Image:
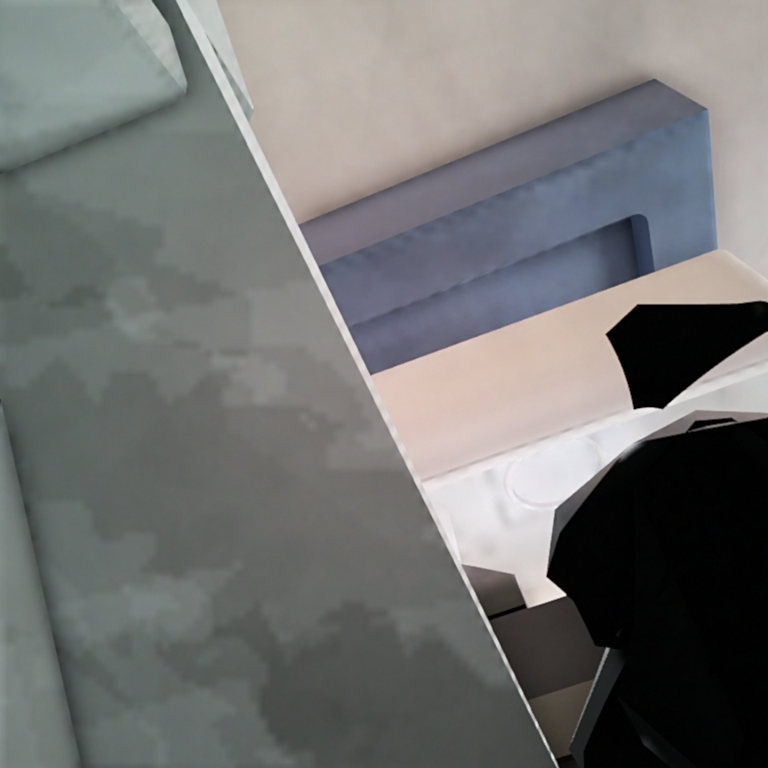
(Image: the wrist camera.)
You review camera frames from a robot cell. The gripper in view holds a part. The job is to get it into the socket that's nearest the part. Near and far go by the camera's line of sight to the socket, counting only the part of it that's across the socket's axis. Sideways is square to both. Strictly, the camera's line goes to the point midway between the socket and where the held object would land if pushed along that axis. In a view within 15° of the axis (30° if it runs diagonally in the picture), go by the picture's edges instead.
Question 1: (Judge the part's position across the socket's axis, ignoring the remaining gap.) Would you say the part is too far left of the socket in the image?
No
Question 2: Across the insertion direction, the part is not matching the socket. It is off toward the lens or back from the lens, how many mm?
Toward the lens, 6.6 mm.
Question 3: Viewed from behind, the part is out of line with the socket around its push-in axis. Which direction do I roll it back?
Counterclockwise
